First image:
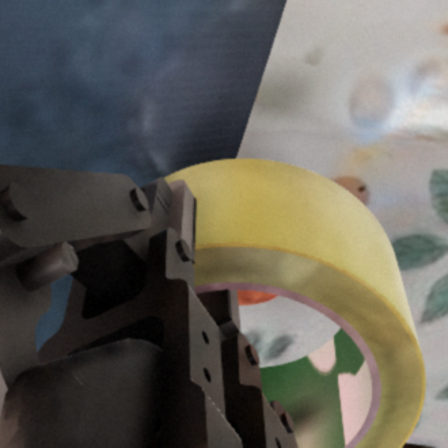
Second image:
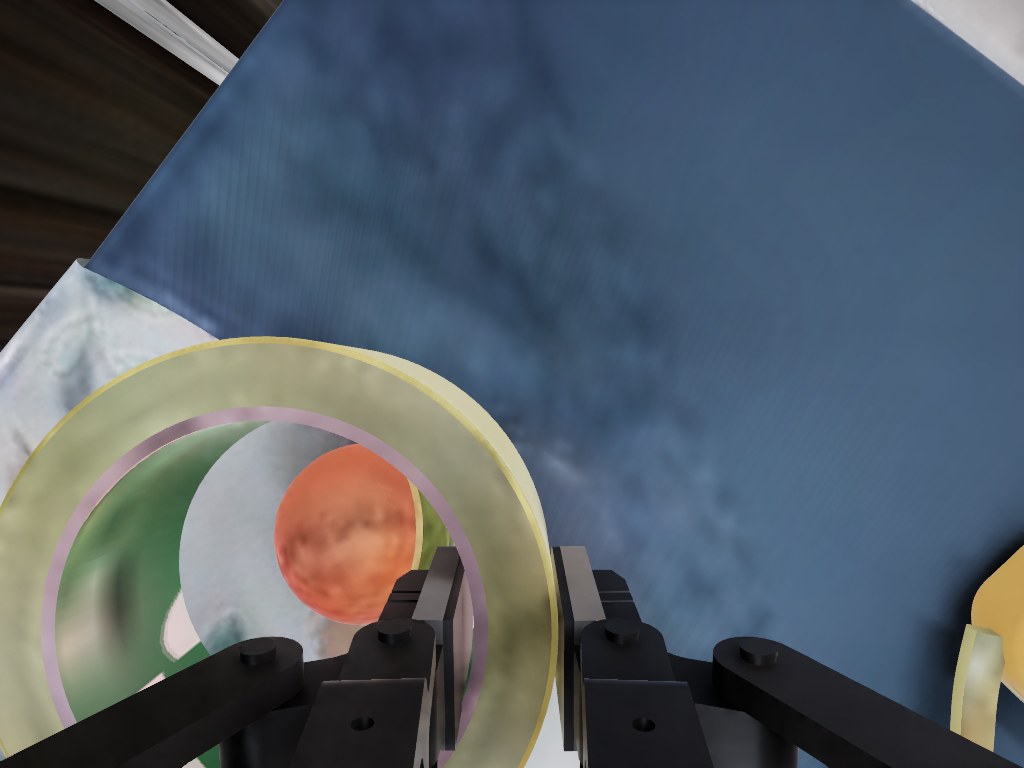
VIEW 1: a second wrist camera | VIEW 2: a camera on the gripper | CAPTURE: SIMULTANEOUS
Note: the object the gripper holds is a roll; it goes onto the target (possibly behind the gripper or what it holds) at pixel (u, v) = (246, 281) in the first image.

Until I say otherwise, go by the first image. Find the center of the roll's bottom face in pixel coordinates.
[247, 289]
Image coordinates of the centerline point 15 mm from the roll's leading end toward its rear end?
[245, 317]
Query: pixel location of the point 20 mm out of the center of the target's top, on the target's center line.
[248, 319]
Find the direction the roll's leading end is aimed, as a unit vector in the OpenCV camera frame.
[0.08, -0.48, 0.88]
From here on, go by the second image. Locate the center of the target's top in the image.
[339, 558]
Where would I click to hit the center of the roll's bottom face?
[332, 563]
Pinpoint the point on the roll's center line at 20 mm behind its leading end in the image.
[308, 587]
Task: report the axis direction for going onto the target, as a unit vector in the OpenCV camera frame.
[0.08, -0.07, 0.99]
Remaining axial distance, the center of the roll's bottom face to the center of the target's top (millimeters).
4.3 mm
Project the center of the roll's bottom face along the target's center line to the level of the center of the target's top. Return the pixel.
[338, 557]
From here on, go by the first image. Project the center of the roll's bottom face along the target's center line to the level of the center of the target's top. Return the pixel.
[246, 281]
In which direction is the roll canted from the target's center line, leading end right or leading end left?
Right
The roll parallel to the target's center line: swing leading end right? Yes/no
No
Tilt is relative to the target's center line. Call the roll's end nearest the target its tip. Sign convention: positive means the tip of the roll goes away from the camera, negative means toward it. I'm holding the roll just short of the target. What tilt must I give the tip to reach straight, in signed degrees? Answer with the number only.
-2
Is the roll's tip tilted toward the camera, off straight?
No.
